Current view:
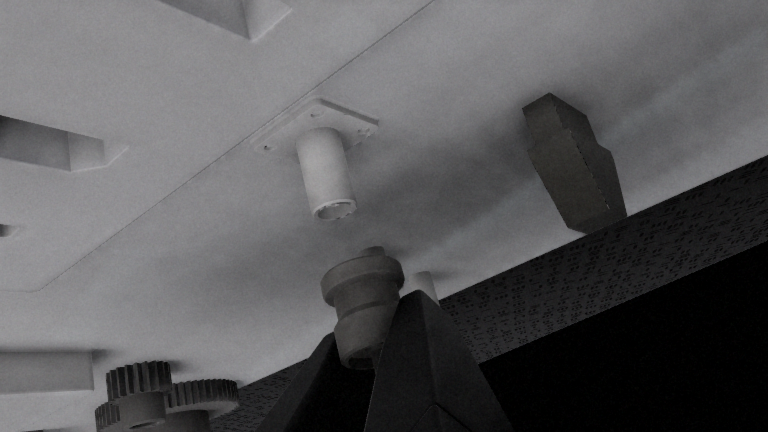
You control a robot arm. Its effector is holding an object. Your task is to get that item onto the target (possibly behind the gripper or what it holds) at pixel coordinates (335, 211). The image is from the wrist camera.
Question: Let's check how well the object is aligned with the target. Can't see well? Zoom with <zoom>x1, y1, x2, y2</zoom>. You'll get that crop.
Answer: <zoom>240, 170, 470, 400</zoom>
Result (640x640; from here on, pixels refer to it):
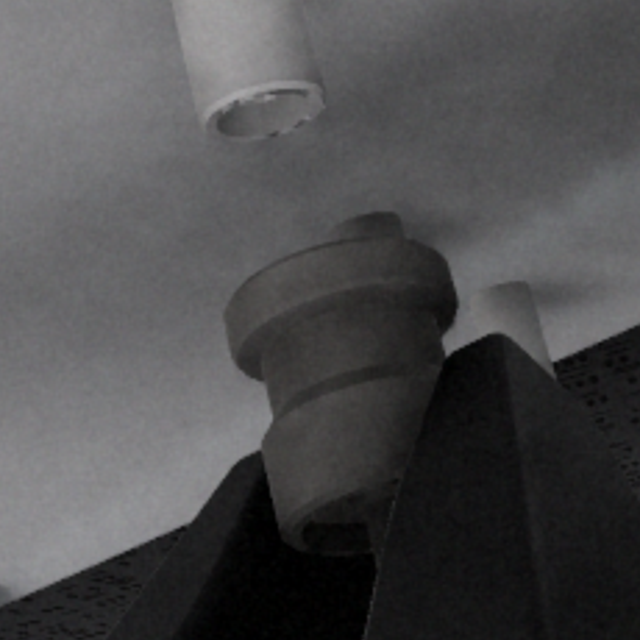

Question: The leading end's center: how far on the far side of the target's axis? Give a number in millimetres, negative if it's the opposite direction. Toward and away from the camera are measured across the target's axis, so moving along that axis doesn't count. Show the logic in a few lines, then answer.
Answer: Leading end at (335, 289), target at (264, 115)
Gap along the axis ≈ 11.4 mm
Pushed straight on, it lands at (295, 125)
Its miss has a component of 17.1 px away from the camera
Scale that way ≈ 5.88 px/mm
Offset = 17.1 / 5.88 = 2.9 mm
Answer: 2.9

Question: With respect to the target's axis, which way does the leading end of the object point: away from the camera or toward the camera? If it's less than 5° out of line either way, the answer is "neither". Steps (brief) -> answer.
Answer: If it were straight, the object would be seen about 73° from end-on
It's seen about 65° from end-on
Its rear end leans 73 - 65 = 8° toward the camera, so its leading end points away from the camera
Answer: Away

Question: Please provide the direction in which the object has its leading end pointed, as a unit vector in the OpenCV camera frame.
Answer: [-0.24, -0.84, 0.48]

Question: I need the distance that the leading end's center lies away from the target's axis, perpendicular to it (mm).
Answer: 3.4 mm
